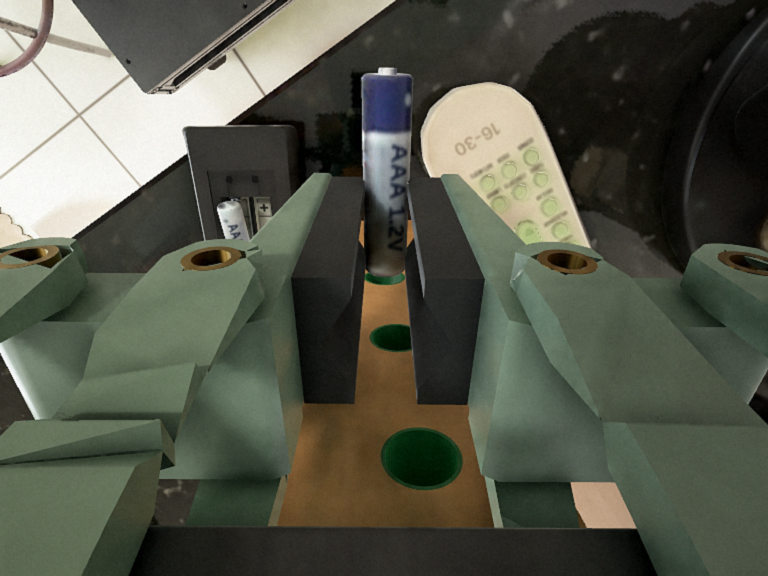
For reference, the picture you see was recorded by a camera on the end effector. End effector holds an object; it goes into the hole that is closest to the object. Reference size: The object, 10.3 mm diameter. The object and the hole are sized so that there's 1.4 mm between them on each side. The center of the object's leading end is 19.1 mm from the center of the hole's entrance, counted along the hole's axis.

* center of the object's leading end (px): [385, 269]
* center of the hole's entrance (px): [396, 337]
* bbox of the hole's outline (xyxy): [372, 325, 421, 350]
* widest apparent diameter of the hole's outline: 49 px
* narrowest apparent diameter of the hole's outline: 25 px
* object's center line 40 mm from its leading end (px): [387, 93]
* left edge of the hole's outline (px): [372, 336]
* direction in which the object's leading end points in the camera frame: [-0.01, 0.87, 0.49]
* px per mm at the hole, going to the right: 3.8
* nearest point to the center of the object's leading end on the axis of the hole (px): [398, 270]
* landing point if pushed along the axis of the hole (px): [384, 336]
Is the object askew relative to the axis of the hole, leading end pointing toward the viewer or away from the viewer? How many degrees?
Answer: away, 5°
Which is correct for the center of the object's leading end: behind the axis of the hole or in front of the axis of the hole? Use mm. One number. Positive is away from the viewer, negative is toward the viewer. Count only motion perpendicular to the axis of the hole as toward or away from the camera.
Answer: 0.4
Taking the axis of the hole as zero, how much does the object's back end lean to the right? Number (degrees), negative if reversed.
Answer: 0
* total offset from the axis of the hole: 3.3 mm
